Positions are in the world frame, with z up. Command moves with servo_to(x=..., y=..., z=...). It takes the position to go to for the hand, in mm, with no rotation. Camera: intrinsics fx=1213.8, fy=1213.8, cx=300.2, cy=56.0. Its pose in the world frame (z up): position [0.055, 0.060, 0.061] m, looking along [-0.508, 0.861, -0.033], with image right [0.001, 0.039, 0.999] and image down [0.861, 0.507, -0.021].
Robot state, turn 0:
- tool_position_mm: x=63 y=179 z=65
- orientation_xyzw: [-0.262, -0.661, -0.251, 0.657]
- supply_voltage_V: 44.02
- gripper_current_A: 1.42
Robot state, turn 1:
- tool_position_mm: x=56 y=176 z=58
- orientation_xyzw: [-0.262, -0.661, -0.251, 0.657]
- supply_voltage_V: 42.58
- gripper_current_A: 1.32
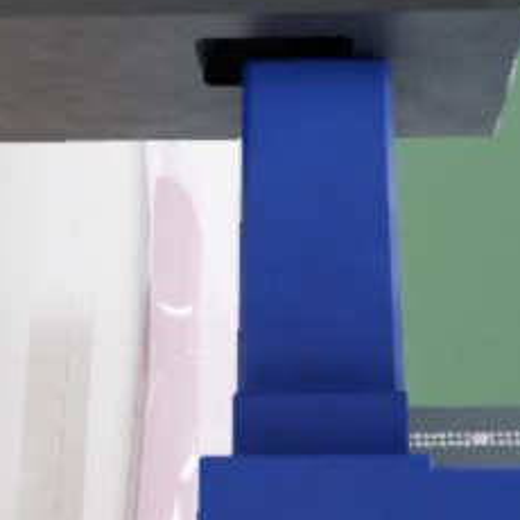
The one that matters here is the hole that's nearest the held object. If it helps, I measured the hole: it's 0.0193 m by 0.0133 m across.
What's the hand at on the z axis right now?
58 mm
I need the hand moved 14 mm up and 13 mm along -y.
servo_to(x=56, y=163, z=72)
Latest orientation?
[-0.262, -0.661, -0.251, 0.657]
